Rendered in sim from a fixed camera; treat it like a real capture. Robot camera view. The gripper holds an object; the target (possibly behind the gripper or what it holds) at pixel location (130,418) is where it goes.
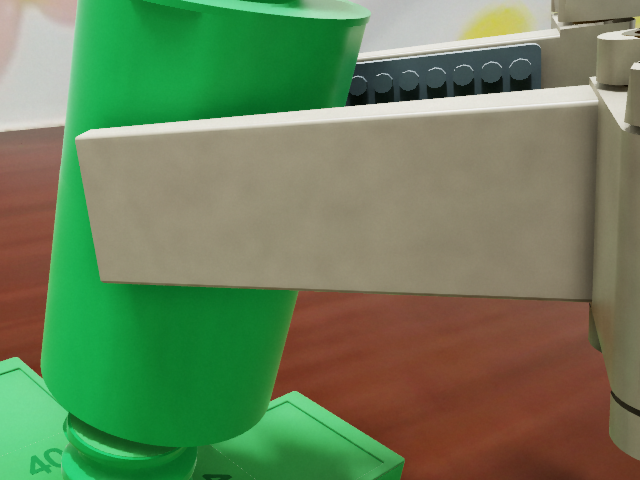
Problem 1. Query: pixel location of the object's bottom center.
[156, 370]
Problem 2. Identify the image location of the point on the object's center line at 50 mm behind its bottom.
[204, 102]
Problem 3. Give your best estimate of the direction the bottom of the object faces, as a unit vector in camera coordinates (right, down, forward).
[-0.13, 0.89, 0.44]
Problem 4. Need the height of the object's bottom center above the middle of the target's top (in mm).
2.9 mm
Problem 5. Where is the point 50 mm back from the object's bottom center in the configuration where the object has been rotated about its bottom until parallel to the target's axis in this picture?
[180, 97]
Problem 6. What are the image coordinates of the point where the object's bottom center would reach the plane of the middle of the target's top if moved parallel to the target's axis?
[154, 384]
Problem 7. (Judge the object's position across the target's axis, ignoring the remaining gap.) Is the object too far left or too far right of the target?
right
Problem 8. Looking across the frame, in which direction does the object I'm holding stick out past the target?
To the right.
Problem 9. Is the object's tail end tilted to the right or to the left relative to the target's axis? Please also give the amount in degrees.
right, 4°
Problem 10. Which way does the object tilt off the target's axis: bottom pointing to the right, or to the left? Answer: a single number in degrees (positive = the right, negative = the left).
-4
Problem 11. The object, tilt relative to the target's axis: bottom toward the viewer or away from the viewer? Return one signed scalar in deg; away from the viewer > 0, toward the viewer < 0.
2
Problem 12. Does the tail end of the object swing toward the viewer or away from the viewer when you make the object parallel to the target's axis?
away
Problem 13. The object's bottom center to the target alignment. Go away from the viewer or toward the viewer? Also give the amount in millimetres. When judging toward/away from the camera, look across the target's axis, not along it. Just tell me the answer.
toward, 11.4 mm
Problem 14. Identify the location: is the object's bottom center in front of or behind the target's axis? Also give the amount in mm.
behind, 11.4 mm
